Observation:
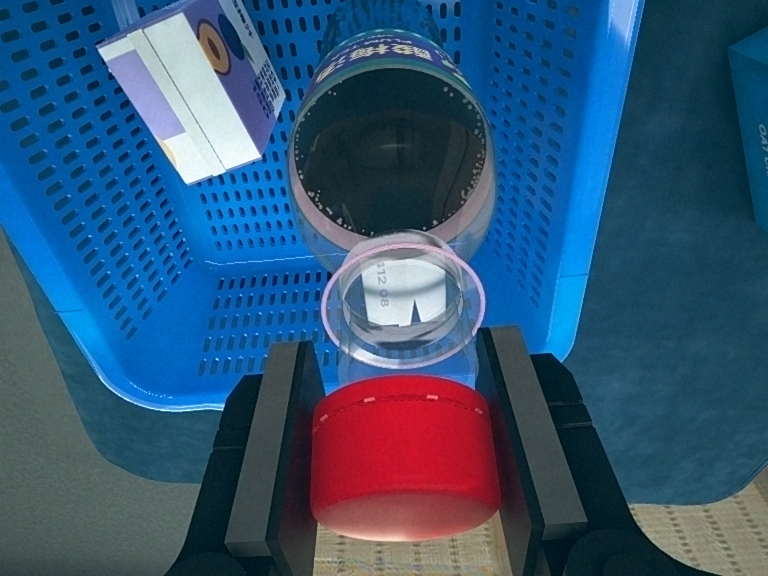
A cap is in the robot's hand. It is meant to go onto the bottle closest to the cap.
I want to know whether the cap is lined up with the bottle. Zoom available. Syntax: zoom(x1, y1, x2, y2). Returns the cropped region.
zoom(200, 226, 550, 576)
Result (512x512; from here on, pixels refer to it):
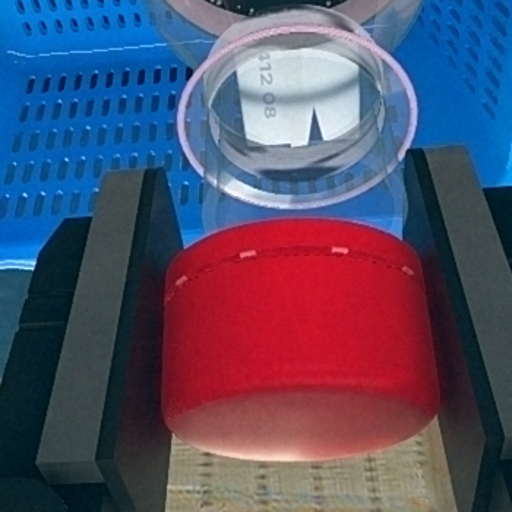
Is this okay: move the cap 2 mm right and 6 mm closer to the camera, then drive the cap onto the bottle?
No. Swing the cap's tail end 13 degrees closer to the camera, pivoting on its leading end. Then make that move, and guide it straight on.
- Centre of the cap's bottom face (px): (293, 280)
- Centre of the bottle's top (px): (304, 216)
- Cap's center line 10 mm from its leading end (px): (298, 363)
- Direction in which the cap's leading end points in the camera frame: [-0.03, -0.78, 0.63]
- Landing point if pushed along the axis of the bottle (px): (291, 248)
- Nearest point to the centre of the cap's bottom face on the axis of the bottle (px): (307, 247)
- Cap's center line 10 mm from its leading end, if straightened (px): (298, 354)
